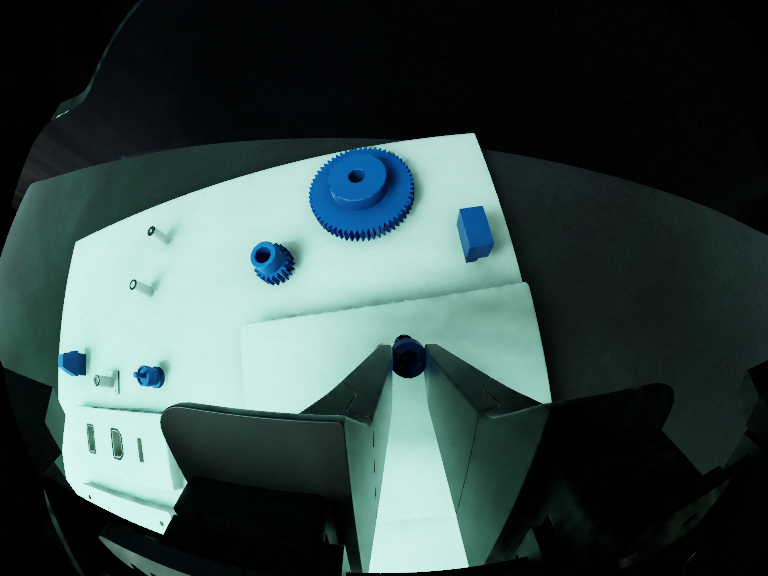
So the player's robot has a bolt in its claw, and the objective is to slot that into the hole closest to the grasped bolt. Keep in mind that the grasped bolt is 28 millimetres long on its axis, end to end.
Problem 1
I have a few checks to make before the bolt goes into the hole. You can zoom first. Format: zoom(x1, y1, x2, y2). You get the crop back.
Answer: zoom(340, 300, 440, 400)
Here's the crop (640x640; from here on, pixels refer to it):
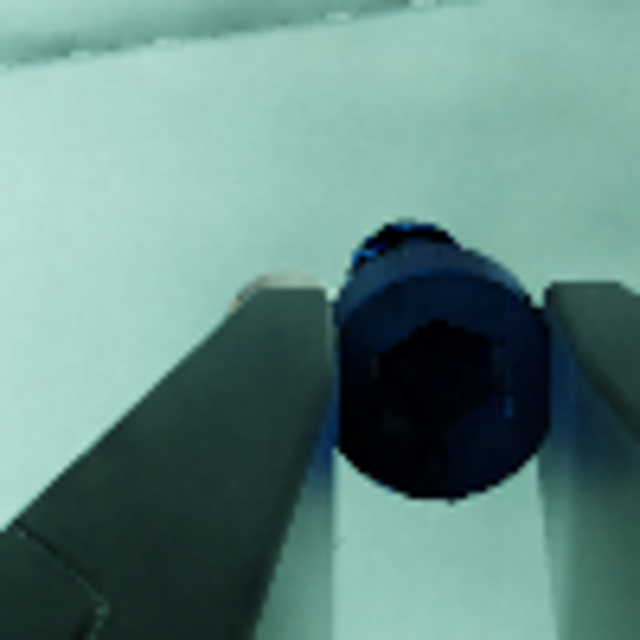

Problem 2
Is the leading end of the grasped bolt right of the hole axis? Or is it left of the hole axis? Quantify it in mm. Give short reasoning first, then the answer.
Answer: Leading end at [408, 279], hole at [286, 332]
Gap along the axis ≈ 14.6 mm
Pushed straight in, it lands at [418, 304]
Its miss has a component of 132.3 px right
Scale that way ≈ 13.82 px/mm
Offset = 132.3 / 13.82 = 9.6 mm
=> right, 9.6 mm

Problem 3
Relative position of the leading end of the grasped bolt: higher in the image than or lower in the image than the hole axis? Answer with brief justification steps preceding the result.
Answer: Leading end at [408, 279], hole at [286, 332]
Gap along the axis ≈ 14.6 mm
Pushed straight in, it lands at [418, 304]
Its miss has a component of 26.0 px up in the image
Scale that way ≈ 13.7 px/mm
Offset = 26.0 / 13.7 = 1.9 mm
=> higher

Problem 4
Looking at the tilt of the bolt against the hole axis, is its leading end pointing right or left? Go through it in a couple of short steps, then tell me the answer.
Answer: Leading end at [408, 279]
20 mm back along its center line: [430, 351]
If it were straight, that would be at [391, 236]
The difference has a component of 37.3 px right
At about 17.94 px/mm, that's 37.3 / 17.94 = 2.1 mm
Its rear end leans asin(2.1 / 20) = 6° that way, so its leading end points left
=> left

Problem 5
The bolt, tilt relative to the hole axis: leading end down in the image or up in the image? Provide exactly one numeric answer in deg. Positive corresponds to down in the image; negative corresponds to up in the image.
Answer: -19

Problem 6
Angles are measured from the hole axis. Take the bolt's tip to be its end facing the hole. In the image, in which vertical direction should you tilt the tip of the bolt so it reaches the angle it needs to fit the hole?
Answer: Down
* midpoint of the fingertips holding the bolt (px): [410, 377]
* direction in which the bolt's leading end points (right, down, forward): [0.00, -0.03, 1.00]
